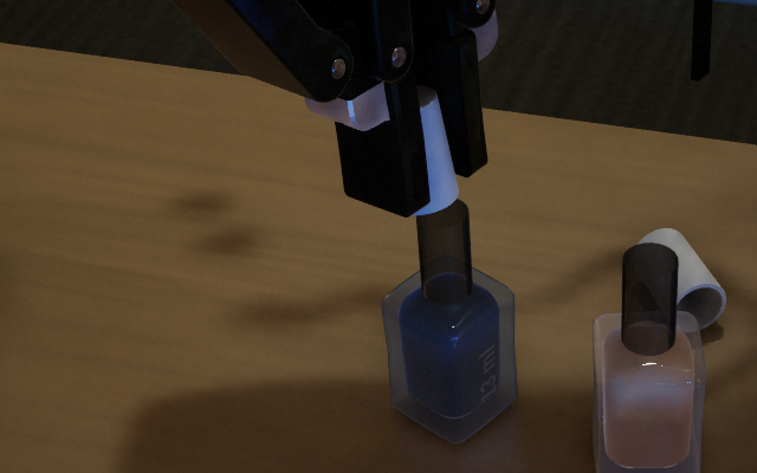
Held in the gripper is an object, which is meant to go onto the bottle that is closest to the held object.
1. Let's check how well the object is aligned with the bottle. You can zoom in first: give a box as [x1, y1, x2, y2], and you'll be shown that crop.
[350, 140, 490, 280]
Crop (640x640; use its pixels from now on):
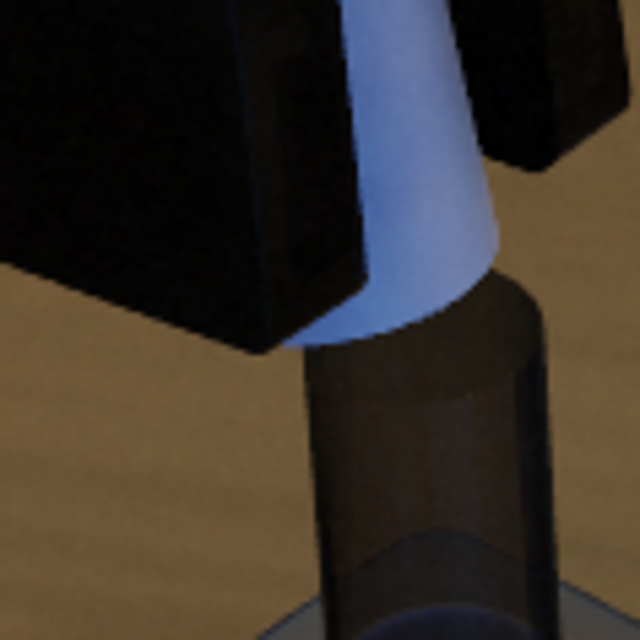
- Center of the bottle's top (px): [422, 329]
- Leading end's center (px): [343, 269]
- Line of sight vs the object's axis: 63°
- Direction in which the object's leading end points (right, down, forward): [0.21, 0.86, 0.46]
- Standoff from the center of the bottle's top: 4.6 mm
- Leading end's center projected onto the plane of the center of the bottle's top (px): [348, 336]
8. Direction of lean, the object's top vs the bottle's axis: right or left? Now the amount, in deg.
Left, 8°
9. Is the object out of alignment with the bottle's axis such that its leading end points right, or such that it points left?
Right
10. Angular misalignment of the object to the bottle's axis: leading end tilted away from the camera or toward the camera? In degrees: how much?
Toward, 10°
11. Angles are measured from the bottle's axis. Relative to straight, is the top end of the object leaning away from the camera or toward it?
It leans 10 degrees away from the camera.
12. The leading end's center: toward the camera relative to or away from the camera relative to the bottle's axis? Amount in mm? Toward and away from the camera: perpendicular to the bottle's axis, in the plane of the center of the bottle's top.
Toward, 0.2 mm
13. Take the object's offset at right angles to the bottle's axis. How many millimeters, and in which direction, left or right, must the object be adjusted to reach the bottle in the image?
4.0 mm, right
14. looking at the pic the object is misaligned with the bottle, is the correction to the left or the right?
to the right
